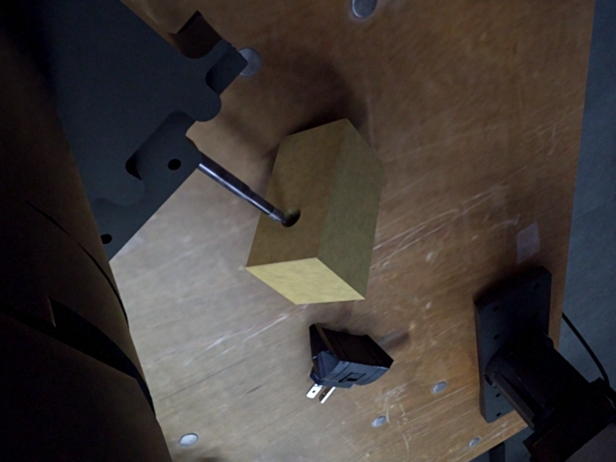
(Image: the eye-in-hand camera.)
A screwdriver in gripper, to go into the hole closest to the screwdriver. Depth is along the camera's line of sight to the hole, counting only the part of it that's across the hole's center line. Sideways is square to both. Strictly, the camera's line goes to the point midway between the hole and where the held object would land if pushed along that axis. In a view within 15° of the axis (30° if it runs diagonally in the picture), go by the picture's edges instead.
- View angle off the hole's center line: 51°
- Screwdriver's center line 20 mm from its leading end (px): (256, 200)

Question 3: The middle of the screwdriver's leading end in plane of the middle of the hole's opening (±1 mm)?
Yes

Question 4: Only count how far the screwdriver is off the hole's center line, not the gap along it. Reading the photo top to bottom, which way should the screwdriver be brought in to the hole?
Toward the top

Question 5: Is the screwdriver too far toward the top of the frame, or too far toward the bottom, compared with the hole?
Too far toward the bottom

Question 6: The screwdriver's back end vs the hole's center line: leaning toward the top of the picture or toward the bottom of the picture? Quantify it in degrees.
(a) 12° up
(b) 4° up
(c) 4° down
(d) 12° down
c

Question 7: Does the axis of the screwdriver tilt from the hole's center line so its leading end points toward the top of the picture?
Yes
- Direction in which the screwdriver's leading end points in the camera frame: [0.60, 0.43, 0.68]
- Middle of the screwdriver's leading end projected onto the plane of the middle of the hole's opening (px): (286, 222)
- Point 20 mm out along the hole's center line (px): (263, 192)
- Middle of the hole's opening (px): (290, 217)
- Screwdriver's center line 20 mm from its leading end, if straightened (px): (257, 197)
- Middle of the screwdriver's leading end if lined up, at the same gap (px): (289, 216)
